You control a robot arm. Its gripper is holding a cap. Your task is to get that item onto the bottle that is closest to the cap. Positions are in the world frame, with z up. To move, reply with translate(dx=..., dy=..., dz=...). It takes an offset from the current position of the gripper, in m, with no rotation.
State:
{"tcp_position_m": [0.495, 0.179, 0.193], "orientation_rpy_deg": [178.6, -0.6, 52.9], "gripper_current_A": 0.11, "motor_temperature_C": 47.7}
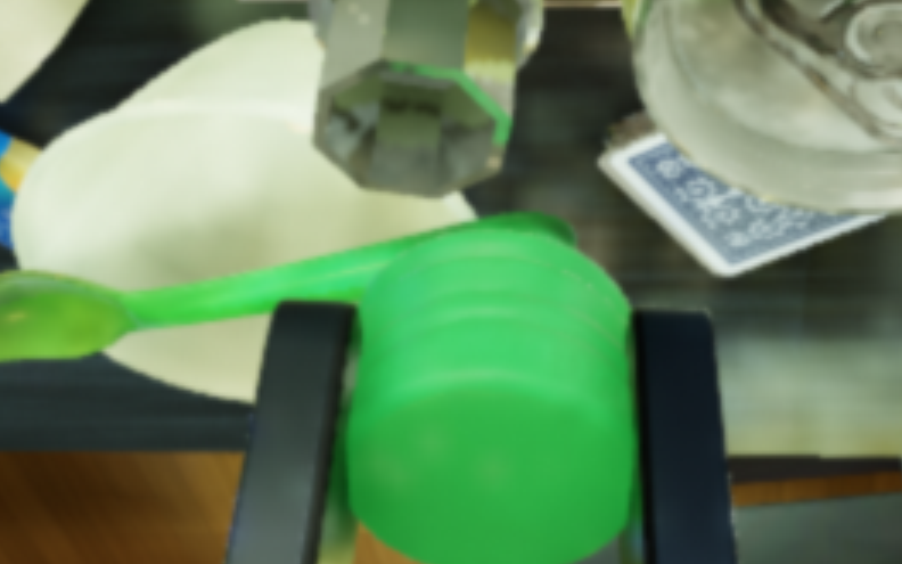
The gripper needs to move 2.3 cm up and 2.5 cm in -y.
translate(dx=0.000, dy=-0.025, dz=0.023)

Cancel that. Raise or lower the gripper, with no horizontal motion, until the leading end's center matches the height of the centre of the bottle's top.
translate(dx=0.000, dy=0.000, dz=-0.015)
